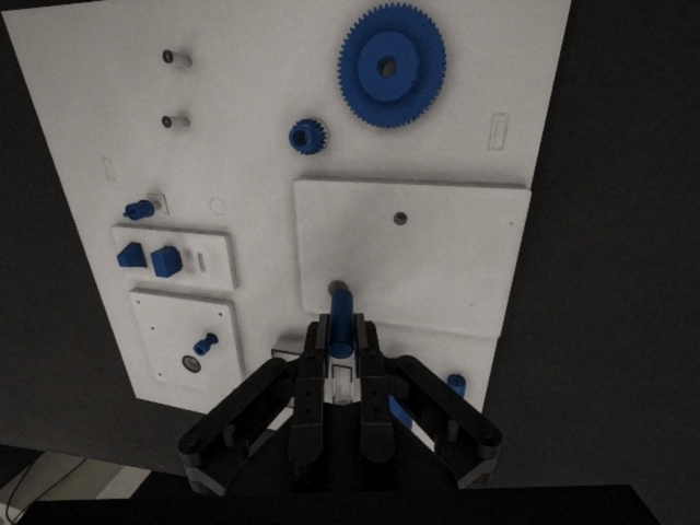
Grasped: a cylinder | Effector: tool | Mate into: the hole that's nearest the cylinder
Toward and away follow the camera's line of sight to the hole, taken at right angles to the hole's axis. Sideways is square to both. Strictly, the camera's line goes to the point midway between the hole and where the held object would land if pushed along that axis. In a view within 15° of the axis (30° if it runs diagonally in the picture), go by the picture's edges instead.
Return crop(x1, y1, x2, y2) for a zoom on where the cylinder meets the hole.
crop(280, 260, 390, 370)
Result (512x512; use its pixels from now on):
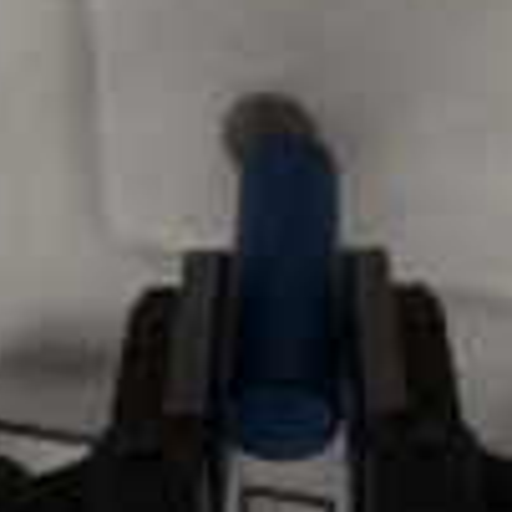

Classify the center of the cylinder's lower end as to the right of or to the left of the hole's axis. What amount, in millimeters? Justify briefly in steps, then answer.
Leading end at [288, 172], hole at [271, 139]
Gap along the axis ≈ 9.4 mm
Pushed straight in, it lands at [304, 144]
Its miss has a component of 31.0 px to the right
Scale that way ≈ 6.1 px/mm
Offset = 31.0 / 6.1 = 5.1 mm
Answer: right, 5.1 mm

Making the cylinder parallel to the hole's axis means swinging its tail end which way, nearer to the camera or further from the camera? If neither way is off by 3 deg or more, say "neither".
nearer
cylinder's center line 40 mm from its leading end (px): [284, 367]
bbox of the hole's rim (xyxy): [222, 94, 320, 185]
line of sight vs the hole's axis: 32 deg
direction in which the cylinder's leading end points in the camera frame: [0.00, -0.57, 0.82]
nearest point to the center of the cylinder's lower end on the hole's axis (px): [254, 167]
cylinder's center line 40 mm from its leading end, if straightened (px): [209, 316]
